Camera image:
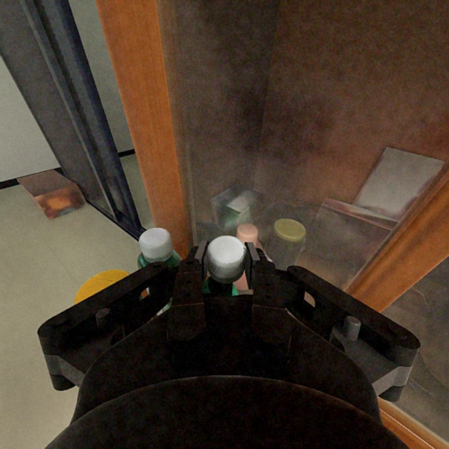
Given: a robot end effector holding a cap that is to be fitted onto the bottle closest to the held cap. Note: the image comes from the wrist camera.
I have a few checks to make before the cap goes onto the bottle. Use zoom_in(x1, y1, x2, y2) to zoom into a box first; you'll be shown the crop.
zoom_in(170, 200, 270, 300)
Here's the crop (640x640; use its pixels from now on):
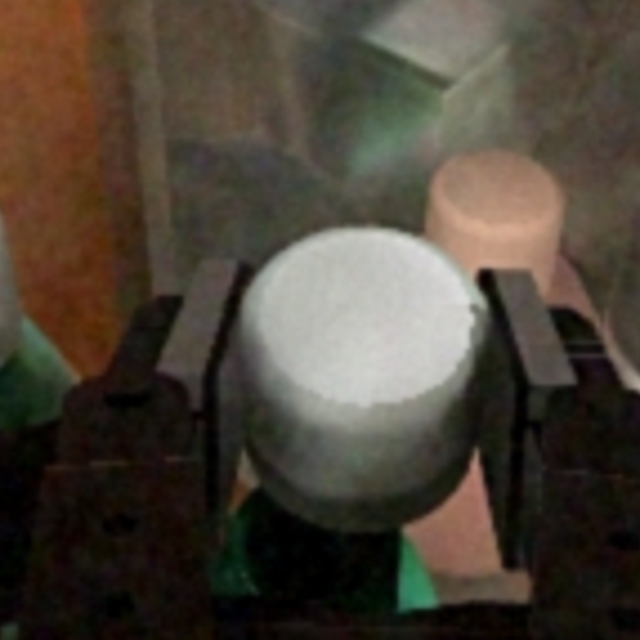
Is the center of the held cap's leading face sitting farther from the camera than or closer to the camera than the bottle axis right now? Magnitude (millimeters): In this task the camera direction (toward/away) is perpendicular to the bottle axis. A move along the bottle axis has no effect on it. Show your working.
Bottom at [360, 423], bottle at [316, 536]
Gap along the axis ≈ 7.7 mm
Pushed straight on, it lands at [357, 458]
Its miss has a component of 79.5 px farther from the camera
Scale that way ≈ 6.47 px/mm
Offset = 79.5 / 6.47 = 12.3 mm
=> farther, 12.3 mm
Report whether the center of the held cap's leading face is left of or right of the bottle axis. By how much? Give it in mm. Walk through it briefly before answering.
Bottom at [360, 423], bottle at [316, 536]
Gap along the axis ≈ 7.7 mm
Pushed straight on, it lands at [357, 458]
Its miss has a component of 37.8 px right
Scale that way ≈ 7.56 px/mm
Offset = 37.8 / 7.56 = 5.0 mm
=> right, 5.0 mm
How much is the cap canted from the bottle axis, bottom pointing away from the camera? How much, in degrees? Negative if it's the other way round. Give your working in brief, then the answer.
If it were straight, the cap would be seen about 38° from end-on
It's seen about 32° from end-on
Its top leans 38 - 32 = 6° closer to the camera, so its bottom points farther from the camera
=> 6
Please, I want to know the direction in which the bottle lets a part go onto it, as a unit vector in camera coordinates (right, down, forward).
[-0.03, 0.77, 0.63]
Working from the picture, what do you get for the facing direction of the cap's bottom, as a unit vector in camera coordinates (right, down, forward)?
[-0.03, 0.70, 0.71]
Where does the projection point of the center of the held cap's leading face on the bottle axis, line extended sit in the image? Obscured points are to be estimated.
[317, 501]
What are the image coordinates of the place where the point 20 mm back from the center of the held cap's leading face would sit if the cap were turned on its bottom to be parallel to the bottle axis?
[366, 319]
